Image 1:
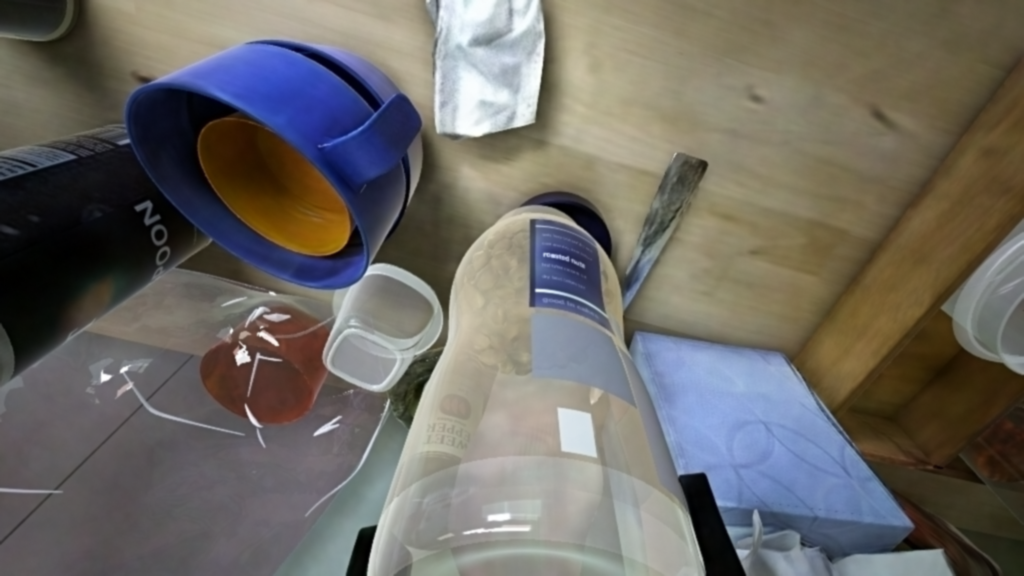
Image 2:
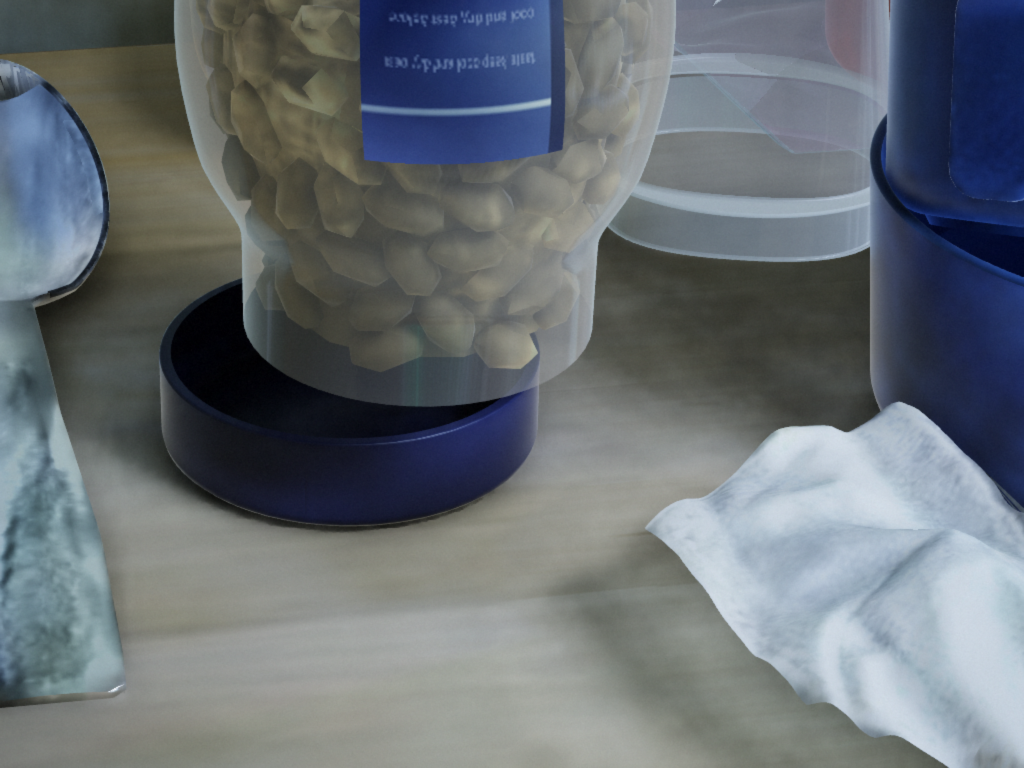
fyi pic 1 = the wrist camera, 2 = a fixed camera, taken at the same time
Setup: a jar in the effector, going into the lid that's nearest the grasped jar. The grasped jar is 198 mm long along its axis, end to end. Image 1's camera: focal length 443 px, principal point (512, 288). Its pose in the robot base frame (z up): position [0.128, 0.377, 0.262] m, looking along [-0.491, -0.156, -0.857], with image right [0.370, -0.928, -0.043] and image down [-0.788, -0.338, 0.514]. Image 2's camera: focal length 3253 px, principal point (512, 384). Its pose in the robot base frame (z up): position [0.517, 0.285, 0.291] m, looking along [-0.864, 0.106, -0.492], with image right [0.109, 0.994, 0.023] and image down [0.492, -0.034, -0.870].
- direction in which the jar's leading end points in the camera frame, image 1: [0.04, -0.51, 0.86]
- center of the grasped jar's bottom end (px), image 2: (418, 320)
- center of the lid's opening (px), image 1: (556, 251)
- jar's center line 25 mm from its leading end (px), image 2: (419, 192)
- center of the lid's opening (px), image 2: (350, 347)
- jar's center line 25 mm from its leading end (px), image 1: (535, 272)
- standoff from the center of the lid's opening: 0.23 cm
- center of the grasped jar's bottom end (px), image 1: (535, 253)
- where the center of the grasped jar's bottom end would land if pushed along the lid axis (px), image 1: (535, 251)
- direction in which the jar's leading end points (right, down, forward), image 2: [-0.02, 0.87, 0.49]

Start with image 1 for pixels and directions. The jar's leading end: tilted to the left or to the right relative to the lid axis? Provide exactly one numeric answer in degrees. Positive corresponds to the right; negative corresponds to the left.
-0.2

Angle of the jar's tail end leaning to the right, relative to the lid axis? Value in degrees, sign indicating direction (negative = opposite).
0.2
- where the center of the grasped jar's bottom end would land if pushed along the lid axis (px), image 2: (418, 332)

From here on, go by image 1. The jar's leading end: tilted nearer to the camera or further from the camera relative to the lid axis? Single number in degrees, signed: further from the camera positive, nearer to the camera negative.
0.1

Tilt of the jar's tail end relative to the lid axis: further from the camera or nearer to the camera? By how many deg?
0.1° nearer
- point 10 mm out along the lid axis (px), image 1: (557, 259)
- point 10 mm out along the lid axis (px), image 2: (350, 296)

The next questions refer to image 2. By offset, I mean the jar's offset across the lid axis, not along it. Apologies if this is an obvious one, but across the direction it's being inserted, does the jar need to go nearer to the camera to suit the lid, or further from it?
nearer

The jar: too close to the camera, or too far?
Too far
